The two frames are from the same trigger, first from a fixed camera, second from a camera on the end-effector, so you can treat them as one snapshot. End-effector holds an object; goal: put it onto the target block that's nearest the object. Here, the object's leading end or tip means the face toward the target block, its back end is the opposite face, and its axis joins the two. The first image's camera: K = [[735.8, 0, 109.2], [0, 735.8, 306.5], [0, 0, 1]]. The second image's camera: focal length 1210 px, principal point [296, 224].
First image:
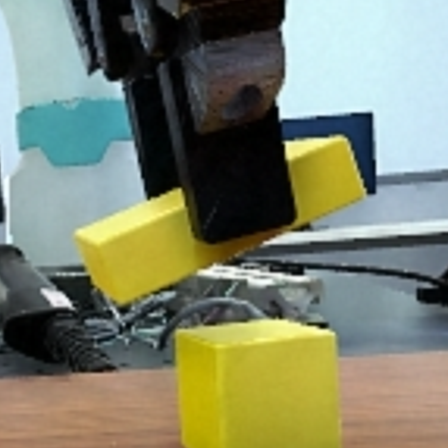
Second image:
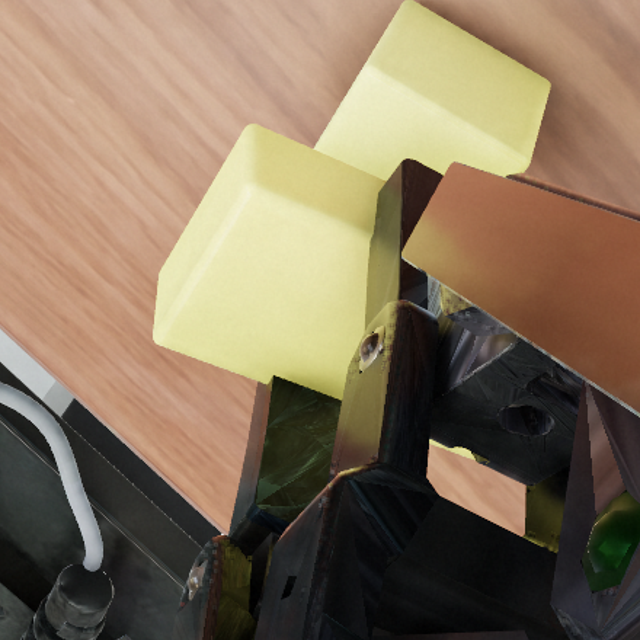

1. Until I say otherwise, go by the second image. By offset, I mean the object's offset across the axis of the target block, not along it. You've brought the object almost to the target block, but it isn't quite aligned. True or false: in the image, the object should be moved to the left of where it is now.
True
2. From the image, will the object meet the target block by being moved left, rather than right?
Yes
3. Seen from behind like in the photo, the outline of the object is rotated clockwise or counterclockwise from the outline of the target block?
clockwise
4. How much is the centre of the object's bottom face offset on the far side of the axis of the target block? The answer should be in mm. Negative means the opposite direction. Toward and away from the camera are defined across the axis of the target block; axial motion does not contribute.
3.3
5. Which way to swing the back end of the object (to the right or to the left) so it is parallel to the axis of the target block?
left
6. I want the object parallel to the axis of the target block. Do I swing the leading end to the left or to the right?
right
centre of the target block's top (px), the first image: [250, 329]
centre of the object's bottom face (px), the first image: [223, 245]
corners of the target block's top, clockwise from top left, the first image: [171, 329], [280, 317], [340, 330], [214, 345]
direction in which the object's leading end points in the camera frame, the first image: [0.36, 0.90, 0.24]
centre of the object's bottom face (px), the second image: [390, 276]
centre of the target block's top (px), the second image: [402, 181]
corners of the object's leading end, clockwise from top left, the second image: [248, 117], [619, 279], [508, 408], [156, 273]
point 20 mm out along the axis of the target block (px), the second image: [372, 247]
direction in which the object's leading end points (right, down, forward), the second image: [-0.04, -0.58, 0.81]
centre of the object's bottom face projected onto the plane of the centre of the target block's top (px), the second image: [418, 208]
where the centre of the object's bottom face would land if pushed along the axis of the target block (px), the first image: [228, 330]
